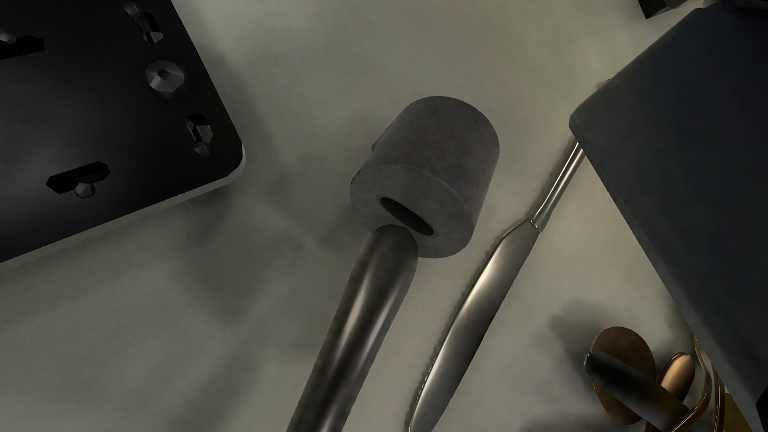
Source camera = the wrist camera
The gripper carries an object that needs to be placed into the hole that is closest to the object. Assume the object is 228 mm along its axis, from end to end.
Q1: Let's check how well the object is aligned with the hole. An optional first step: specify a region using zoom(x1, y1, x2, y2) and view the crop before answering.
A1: zoom(190, 82, 540, 432)
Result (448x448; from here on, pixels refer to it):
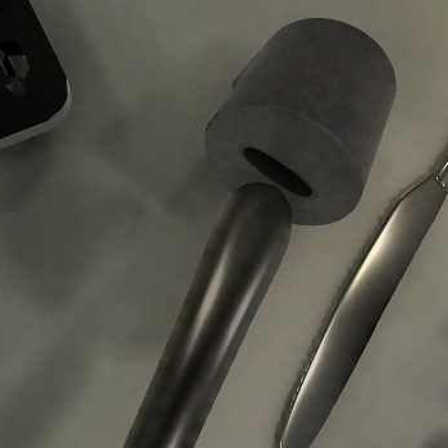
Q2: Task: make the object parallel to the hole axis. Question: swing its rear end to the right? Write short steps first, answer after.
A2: Leading end at [271, 189]
30 mm back along its center line: [222, 306]
If it were straight, that would be at [213, 301]
The difference has a component of 9.7 px to the right
At about 5.2 px/mm, that's 9.7 / 5.2 = 1.9 mm
Its rear end leans asin(1.9 / 30) = 4° that way, so its leading end points to the left
=> No
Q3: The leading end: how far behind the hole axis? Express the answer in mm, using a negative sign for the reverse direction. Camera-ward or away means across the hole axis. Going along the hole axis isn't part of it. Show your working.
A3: Leading end at [271, 189], hole at [277, 172]
Gap along the axis ≈ 3.1 mm
Pushed straight in, it lands at [276, 179]
Its miss has a component of 6.8 px away from the viewer
Scale that way ≈ 2.57 px/mm
Offset = 6.8 / 2.57 = 2.6 mm
=> 2.6
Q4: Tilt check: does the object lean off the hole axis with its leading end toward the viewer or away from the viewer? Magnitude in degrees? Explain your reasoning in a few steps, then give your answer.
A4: If it were straight, the object would be seen about 55° from end-on
It's seen about 55° from end-on
Its rear end leans 55 - 55 = 0°
=> 0°
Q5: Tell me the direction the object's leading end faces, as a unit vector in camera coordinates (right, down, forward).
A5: [0.35, -0.73, 0.59]
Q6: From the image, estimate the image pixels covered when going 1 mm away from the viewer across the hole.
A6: 2.6
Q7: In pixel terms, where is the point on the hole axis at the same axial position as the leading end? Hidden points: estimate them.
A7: [272, 182]
